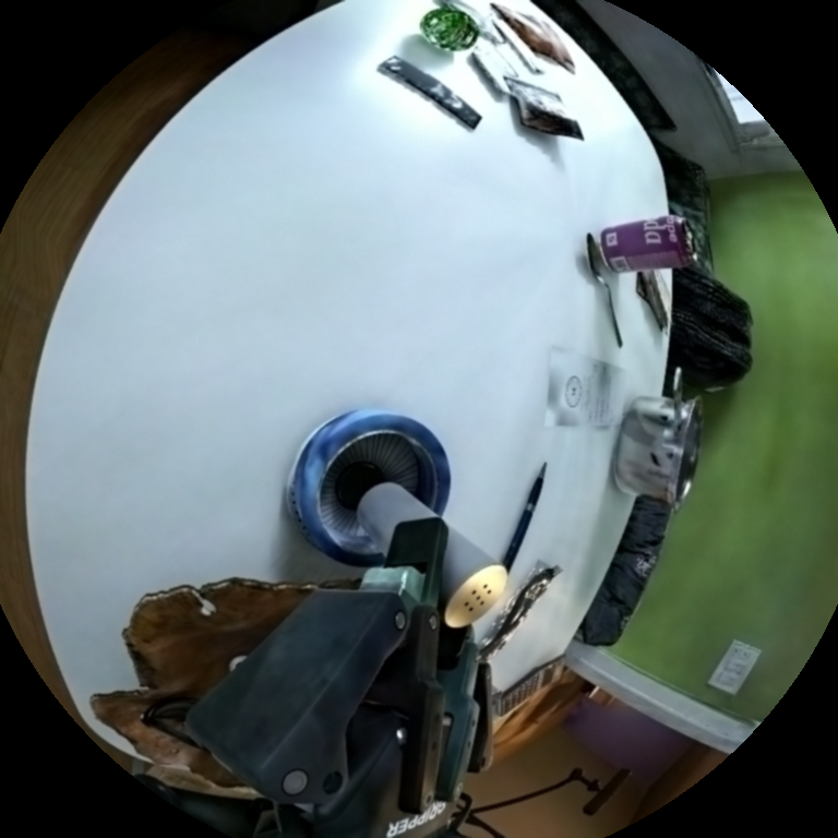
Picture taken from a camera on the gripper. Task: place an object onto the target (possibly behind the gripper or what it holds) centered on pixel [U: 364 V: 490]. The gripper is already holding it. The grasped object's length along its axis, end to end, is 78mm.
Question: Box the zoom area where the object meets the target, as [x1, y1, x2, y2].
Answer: [320, 420, 510, 610]
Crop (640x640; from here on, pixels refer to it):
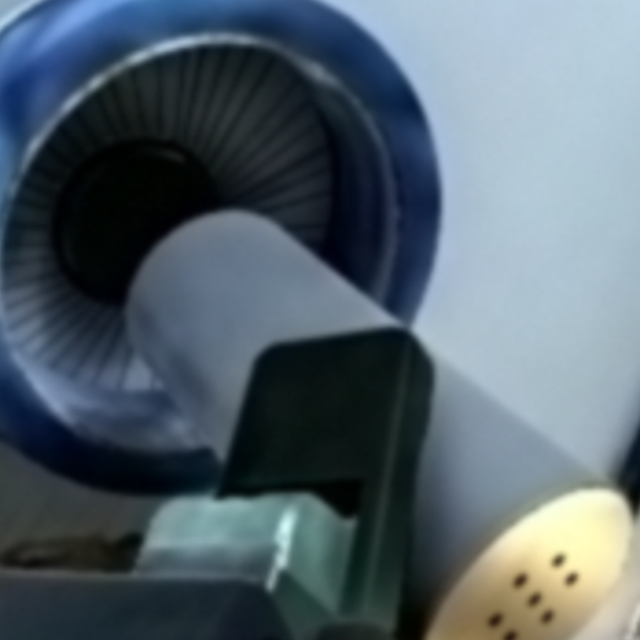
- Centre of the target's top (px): [151, 236]
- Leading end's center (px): [215, 299]
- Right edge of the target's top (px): [226, 222]
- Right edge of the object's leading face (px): [299, 279]
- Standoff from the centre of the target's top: 22.7 mm
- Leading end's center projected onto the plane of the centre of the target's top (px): [164, 251]
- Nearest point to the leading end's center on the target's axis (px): [201, 283]
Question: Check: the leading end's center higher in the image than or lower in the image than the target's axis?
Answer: Lower
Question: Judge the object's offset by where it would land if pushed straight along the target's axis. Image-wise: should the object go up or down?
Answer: Up
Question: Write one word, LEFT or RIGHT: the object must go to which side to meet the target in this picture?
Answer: LEFT
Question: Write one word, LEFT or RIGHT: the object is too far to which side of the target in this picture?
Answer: RIGHT
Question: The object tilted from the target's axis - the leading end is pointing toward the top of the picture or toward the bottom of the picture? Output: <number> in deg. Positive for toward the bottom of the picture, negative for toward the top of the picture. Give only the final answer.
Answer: -5
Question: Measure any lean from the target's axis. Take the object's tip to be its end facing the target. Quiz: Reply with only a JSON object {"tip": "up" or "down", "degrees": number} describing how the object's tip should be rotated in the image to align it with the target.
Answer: {"tip": "down", "degrees": 5}
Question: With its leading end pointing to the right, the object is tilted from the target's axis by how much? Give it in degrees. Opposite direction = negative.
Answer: -2
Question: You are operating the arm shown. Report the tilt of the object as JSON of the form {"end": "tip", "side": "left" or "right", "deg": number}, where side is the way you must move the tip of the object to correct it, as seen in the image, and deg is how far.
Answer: {"end": "tip", "side": "right", "deg": 2}
